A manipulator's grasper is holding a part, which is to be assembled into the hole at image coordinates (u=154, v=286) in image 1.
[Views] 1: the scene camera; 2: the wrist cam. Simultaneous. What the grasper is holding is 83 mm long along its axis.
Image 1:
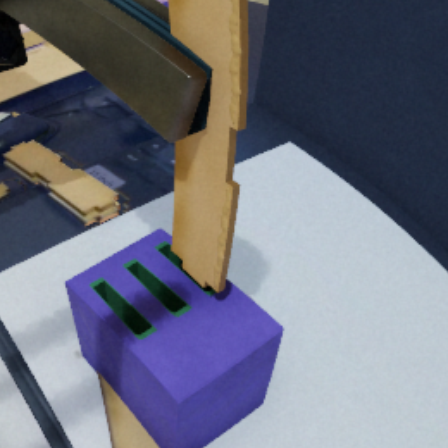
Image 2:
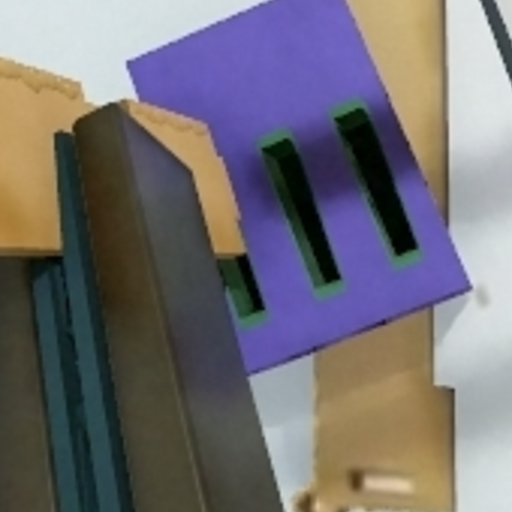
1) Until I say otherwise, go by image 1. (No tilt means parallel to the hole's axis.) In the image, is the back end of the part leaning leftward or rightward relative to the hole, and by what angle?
Rightward, 5.8°

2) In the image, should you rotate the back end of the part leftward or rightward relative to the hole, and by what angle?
Leftward, 5.8°

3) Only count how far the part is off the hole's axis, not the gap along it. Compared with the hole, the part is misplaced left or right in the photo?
Right

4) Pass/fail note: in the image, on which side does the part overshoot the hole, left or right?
Right

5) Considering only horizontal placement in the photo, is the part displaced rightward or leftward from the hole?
It's displaced rightward.

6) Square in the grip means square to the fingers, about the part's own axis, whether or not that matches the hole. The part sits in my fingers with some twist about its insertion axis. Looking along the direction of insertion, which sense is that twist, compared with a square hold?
Clockwise

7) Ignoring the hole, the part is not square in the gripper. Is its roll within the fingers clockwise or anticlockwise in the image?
Clockwise

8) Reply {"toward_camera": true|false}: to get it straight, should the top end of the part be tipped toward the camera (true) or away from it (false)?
{"toward_camera": true}
